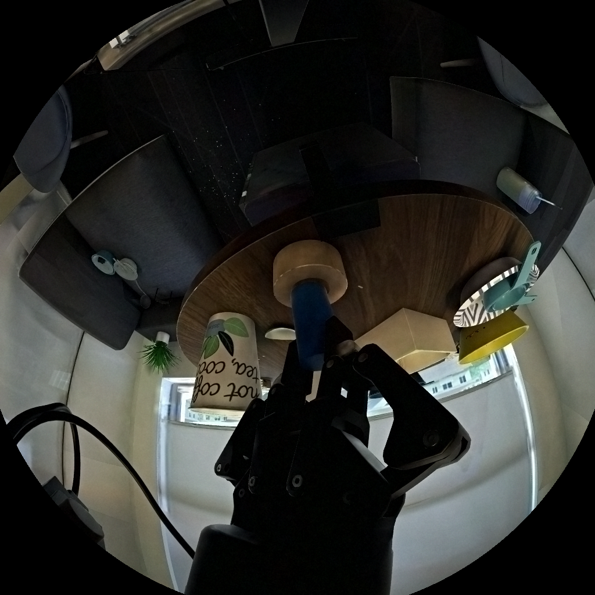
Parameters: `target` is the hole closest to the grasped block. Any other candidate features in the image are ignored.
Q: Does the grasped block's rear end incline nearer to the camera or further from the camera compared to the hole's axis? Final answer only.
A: Nearer

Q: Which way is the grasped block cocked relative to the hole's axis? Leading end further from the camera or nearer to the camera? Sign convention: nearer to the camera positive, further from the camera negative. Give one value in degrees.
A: -6

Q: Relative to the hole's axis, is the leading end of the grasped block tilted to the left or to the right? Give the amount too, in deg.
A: Left, 4°

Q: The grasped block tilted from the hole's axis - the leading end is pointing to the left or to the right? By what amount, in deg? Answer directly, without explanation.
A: Left, 4°

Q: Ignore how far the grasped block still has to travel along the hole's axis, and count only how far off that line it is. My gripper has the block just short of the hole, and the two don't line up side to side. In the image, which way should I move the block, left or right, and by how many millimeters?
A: Right, 2 mm

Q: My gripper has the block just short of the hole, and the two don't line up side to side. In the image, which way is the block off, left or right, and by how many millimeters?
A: Left, 2 mm
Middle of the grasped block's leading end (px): [308, 294]
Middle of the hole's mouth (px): [310, 290]
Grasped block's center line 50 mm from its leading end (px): [319, 350]
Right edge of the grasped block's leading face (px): [326, 291]
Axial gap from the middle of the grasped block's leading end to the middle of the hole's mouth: 4 mm
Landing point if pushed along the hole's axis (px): [308, 290]
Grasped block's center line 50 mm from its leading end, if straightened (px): [314, 353]
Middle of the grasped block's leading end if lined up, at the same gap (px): [311, 294]
